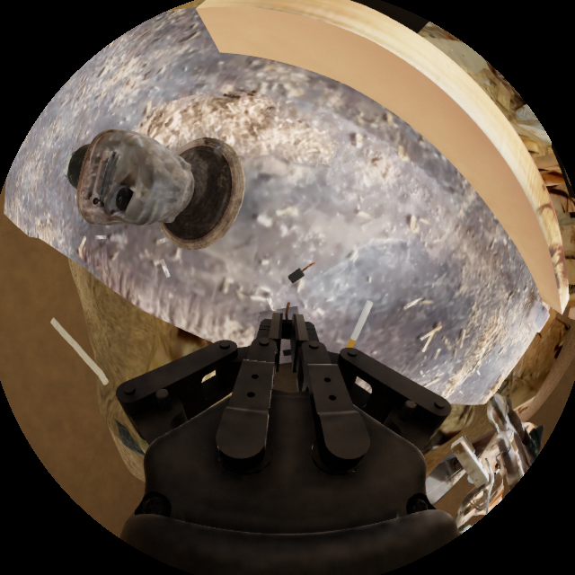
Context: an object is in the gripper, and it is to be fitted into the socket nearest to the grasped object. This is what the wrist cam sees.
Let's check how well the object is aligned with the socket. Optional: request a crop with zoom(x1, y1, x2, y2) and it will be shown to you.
zoom(230, 290, 330, 390)
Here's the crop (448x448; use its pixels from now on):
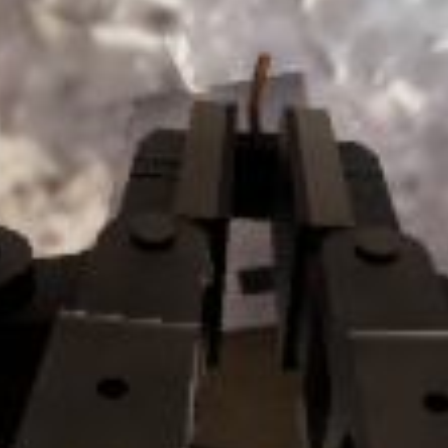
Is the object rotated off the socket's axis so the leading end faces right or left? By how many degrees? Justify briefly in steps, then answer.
Leading end at (250, 211)
20 mm back along its center line: (260, 107)
If it were straight, that would be at (224, 105)
The difference has a component of 34.4 px right
At about 6.69 px/mm, that's 34.4 / 6.69 = 5.1 mm
Its rear end leans asin(5.1 / 20) = 15° that way, so its leading end points left
So: 15 deg left
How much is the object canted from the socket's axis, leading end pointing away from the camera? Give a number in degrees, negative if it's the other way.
+5
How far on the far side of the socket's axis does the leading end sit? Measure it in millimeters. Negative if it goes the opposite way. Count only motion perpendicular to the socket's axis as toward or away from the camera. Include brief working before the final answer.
Leading end at (250, 211), socket at (264, 279)
Gap along the axis ≈ 12.1 mm
Pushed straight in, it lands at (264, 267)
Its miss has a component of 11.4 px away from the camera
Scale that way ≈ 3.76 px/mm
Offset = 11.4 / 3.76 = 3.0 mm
So: +3.0
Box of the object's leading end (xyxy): [224, 199, 275, 222]
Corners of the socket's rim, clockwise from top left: (235, 270), (293, 262), (294, 288), (234, 297)
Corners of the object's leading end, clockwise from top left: (225, 199), (274, 203), (275, 222), (224, 219)
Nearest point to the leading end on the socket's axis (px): (250, 222)
